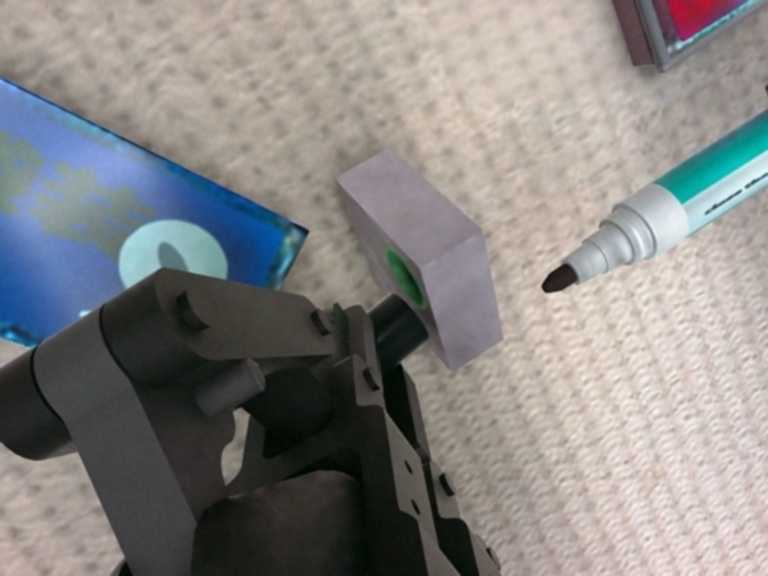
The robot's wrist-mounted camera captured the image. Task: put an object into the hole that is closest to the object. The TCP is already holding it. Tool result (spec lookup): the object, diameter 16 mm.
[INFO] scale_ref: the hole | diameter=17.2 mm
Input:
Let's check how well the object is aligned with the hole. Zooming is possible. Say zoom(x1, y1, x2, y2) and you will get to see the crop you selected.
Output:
zoom(310, 180, 510, 380)
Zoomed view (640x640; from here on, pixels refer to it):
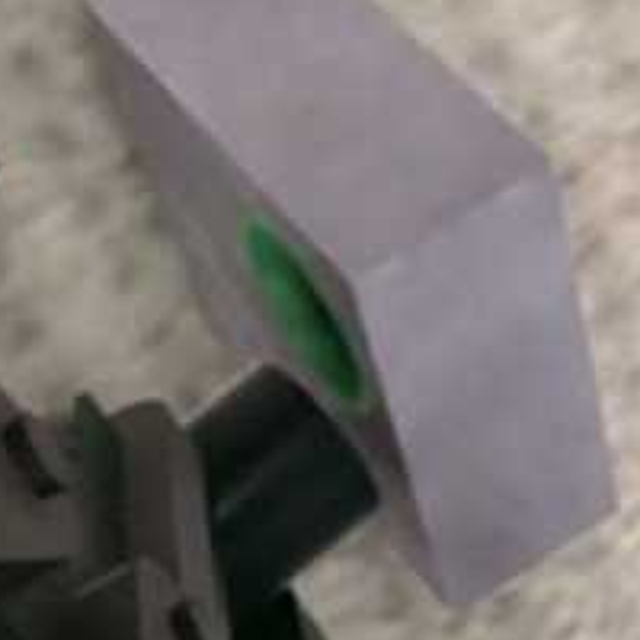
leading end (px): (321, 434)
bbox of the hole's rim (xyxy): [247, 223, 362, 403]
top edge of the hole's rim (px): (249, 224)
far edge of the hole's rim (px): (287, 327)
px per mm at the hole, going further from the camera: 2.6
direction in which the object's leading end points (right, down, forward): [0.77, -0.61, 0.18]
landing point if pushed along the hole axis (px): (359, 411)
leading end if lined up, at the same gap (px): (266, 336)
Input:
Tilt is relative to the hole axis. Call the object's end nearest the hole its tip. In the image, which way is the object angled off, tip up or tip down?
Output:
Tip up
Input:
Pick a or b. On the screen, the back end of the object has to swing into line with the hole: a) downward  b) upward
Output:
b
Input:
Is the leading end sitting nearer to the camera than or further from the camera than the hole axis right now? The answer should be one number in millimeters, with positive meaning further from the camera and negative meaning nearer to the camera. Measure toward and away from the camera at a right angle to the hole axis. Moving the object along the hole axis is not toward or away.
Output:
1.6
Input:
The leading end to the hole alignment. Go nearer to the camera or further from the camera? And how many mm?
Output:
1.6 mm nearer
